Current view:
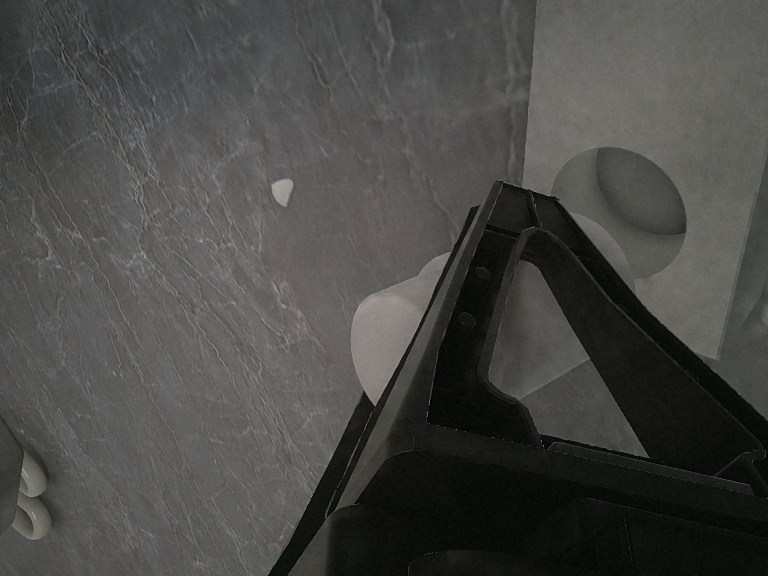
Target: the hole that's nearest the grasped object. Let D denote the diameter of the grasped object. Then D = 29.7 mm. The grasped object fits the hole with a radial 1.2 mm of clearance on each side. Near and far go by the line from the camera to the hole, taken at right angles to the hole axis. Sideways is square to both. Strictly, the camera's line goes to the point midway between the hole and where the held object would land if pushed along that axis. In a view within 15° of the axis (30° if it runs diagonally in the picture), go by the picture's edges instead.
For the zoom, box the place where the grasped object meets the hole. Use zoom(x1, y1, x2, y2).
zoom(408, 10, 768, 370)
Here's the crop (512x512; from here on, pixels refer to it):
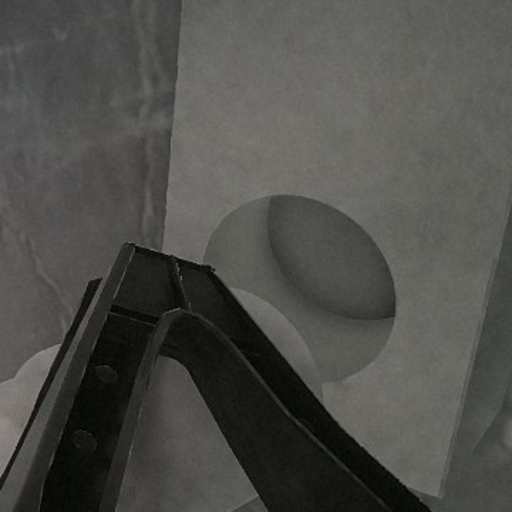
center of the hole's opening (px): (294, 292)
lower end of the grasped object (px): (240, 383)
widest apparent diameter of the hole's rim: 206 px
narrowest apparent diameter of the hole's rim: 175 px
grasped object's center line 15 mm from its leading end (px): (174, 415)
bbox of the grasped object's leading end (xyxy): [161, 286, 327, 477]
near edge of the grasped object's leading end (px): (300, 325)
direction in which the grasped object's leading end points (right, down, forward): [0.73, -0.29, 0.62]
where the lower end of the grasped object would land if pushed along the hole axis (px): (312, 311)

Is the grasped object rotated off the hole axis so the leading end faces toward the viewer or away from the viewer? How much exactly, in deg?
toward, 1.2 degrees

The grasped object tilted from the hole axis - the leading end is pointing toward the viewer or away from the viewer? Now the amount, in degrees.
toward, 1.2 degrees

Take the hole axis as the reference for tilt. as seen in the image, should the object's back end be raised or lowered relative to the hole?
it should be lowered.

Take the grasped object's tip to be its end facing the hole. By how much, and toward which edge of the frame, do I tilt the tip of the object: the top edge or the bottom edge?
12.4° toward the top edge

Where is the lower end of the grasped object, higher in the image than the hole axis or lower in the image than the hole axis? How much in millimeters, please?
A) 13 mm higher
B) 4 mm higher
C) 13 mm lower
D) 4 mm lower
D

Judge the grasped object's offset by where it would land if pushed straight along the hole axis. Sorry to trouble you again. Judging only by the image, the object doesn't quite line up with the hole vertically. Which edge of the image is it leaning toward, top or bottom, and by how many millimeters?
Bottom, 4 mm
